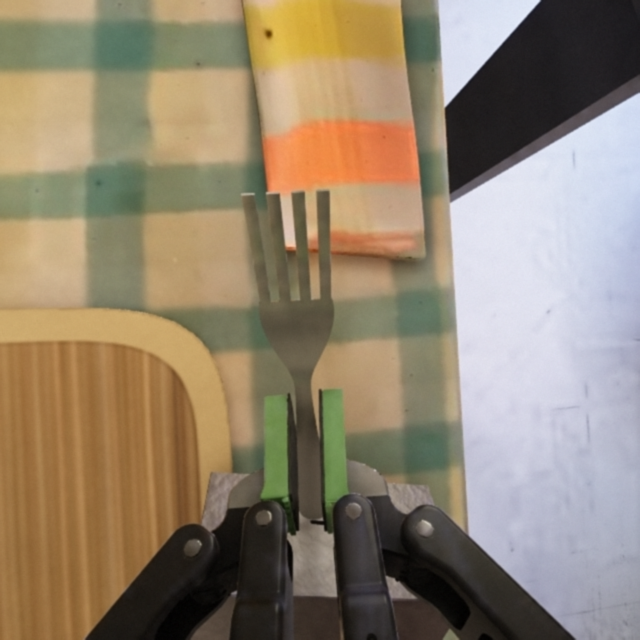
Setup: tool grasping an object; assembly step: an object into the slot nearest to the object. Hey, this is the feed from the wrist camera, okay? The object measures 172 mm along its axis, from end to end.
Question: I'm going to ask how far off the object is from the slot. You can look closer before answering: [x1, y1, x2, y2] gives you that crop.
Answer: [260, 430, 390, 560]
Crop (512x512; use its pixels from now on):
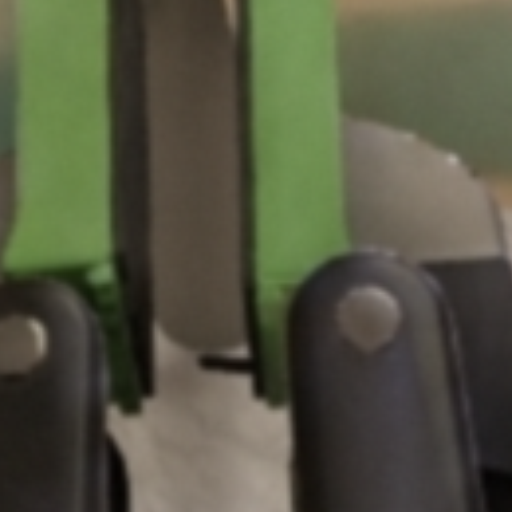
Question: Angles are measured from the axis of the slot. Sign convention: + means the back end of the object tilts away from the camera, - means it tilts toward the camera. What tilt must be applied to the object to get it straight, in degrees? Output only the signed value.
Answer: +13.1
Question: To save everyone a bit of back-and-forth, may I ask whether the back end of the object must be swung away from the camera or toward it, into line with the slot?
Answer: Away
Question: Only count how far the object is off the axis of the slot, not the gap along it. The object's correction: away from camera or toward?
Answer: Away from the camera.
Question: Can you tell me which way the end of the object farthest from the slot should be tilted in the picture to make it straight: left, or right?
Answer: Right
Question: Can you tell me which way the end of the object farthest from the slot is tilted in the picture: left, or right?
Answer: Left
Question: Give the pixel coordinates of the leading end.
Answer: [217, 349]
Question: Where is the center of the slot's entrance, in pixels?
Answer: [261, 367]
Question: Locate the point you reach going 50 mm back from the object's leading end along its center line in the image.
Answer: [198, 137]
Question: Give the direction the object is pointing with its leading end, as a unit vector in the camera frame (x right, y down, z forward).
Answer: [0.03, 0.76, 0.65]
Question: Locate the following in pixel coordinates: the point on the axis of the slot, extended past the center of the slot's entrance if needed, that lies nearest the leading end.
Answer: [266, 351]
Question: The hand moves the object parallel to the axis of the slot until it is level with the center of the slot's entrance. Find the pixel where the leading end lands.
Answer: [213, 365]
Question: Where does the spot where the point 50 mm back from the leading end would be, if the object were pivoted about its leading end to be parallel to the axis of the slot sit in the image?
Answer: [289, 70]
